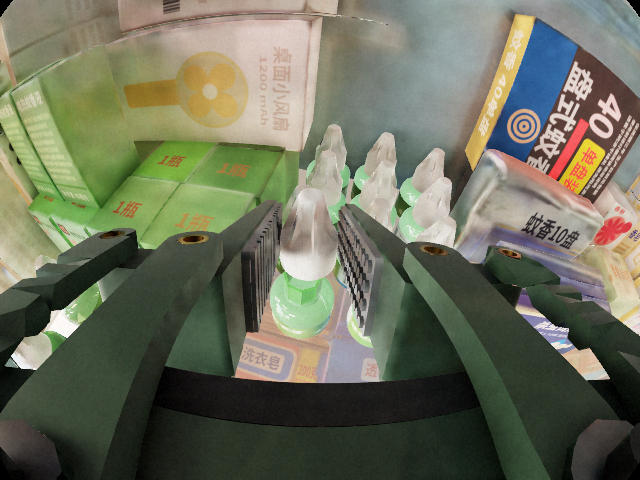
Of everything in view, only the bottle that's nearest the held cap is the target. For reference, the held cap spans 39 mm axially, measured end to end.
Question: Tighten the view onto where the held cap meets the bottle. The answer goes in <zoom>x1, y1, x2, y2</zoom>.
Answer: <zoom>210, 160, 390, 340</zoom>
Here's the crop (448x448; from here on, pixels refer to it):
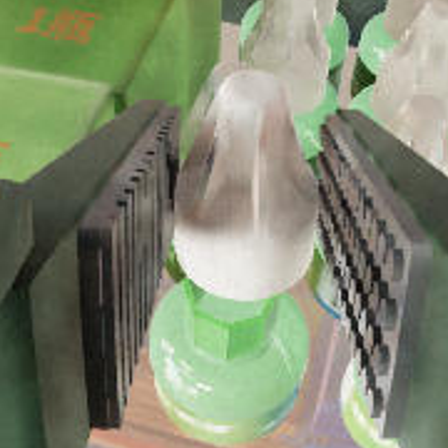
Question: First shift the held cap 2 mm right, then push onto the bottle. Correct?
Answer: Not yet. That move goes the wrong way. Swing the held cap's top 4 deg closer to the camera, pivoting on its bottom. Move the held cap 2 mm left. Then slide it straight on.
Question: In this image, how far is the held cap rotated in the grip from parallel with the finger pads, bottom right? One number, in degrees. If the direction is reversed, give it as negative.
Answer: 0
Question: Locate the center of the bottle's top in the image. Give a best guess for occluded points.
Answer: [232, 285]
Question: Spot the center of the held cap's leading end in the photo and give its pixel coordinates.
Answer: [244, 243]
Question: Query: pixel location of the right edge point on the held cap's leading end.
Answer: [313, 247]
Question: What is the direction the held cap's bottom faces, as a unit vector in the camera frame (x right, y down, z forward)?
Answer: [-0.07, 0.66, 0.74]
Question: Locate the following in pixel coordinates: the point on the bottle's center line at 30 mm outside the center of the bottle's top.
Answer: [236, 200]
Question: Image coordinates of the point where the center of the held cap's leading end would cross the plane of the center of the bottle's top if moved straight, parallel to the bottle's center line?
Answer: [241, 285]
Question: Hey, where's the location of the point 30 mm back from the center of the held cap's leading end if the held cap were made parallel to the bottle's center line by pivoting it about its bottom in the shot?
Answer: [252, 137]
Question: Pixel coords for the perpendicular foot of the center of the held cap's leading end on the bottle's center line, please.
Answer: [234, 242]
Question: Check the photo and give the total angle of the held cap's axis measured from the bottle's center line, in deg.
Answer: 4 deg
